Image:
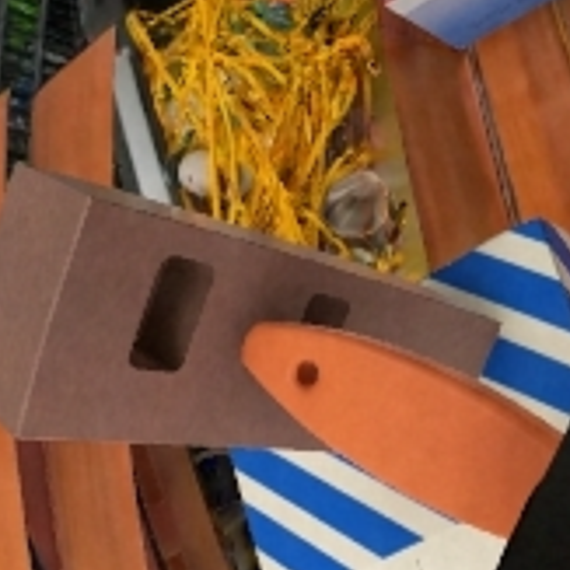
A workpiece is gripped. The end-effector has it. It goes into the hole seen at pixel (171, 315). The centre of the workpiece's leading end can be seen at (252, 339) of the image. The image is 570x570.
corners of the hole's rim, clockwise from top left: (164, 253), (218, 266), (180, 374), (125, 367)
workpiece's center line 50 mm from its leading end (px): (480, 457)
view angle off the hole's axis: 39°
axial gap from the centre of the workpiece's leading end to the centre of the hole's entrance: 2.7 mm
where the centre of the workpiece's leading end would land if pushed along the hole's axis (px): (244, 334)
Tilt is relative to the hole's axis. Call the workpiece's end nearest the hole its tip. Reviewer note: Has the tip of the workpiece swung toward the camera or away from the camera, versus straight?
The tip has swung 15° toward the camera.
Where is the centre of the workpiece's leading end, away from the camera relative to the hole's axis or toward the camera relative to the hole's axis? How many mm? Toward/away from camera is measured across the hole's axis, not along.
away, 18.0 mm
